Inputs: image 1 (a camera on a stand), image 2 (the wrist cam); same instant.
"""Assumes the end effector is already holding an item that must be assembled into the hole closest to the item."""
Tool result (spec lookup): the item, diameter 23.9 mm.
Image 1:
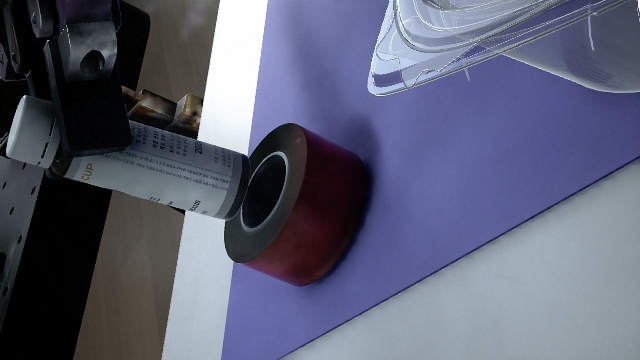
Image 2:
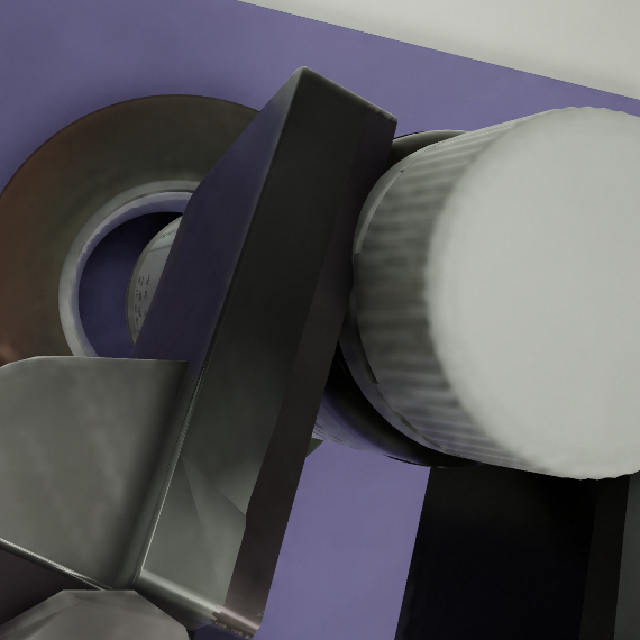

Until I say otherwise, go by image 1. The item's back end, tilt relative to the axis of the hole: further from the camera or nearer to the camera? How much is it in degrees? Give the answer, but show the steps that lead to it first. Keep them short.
If it were straight, the item would be seen about 67° from end-on
It's seen about 74° from end-on
Its back end leans 74 - 67 = 7° further from the camera, so its leading end points nearer to the camera
Final answer: 7 degrees further
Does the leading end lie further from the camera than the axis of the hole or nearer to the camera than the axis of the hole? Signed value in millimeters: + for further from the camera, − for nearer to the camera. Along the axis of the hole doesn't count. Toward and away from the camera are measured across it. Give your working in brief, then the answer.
Leading end at (238, 188), hole at (263, 191)
Gap along the axis ≈ 7.2 mm
Pushed straight in, it lands at (256, 195)
Its miss has a component of 4.8 px further from the camera
Scale that way ≈ 1.19 px/mm
Offset = 4.8 / 1.19 = 4.0 mm
Final answer: 4.0
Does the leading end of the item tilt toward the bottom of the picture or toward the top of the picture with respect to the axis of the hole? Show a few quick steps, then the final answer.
Leading end at (238, 188)
50 mm back along its center line: (98, 149)
If it were straight, that would be at (109, 132)
The difference has a component of 19.6 px toward the bottom of the picture
At about 3.05 px/mm, that's 19.6 / 3.05 = 6.4 mm
Its back end leans asin(6.4 / 50) = 7° that way, so its leading end points toward the top of the picture
Final answer: up
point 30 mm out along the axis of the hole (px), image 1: (188, 158)
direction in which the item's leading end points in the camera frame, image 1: [0.90, 0.26, 0.34]
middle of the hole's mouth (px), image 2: (178, 297)
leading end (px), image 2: (220, 307)
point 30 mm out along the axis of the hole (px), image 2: (197, 290)
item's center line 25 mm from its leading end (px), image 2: (288, 305)
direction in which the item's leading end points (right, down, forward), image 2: [-0.24, 0.03, 0.97]
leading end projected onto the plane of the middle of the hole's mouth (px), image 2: (214, 308)
